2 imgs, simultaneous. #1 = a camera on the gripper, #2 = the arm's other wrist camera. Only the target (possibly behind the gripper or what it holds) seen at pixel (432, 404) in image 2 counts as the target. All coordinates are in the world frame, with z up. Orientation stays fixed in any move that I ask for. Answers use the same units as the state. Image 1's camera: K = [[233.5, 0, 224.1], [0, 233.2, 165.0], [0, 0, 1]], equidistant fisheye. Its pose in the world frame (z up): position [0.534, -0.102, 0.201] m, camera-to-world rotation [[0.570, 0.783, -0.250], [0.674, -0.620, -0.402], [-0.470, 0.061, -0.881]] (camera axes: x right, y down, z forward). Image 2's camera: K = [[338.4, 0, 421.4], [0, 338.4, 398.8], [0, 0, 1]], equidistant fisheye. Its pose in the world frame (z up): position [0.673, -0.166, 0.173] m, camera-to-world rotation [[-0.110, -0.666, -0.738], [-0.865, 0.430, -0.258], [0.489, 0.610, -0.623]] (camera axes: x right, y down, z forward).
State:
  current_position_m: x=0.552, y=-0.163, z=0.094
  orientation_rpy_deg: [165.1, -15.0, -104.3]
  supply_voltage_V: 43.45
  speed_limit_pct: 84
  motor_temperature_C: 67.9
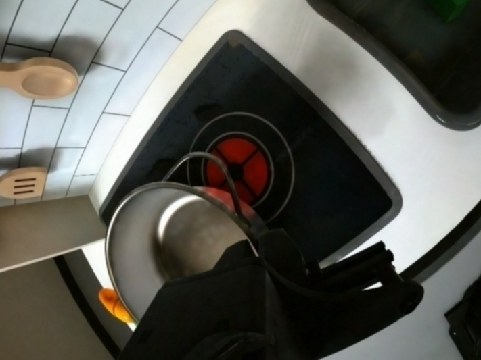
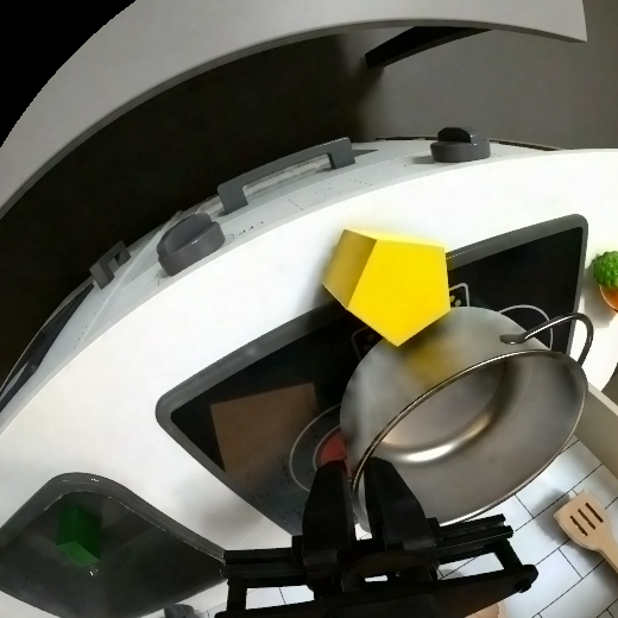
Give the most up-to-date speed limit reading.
84%
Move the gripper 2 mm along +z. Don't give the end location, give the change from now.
x=0.000, y=0.000, z=0.002
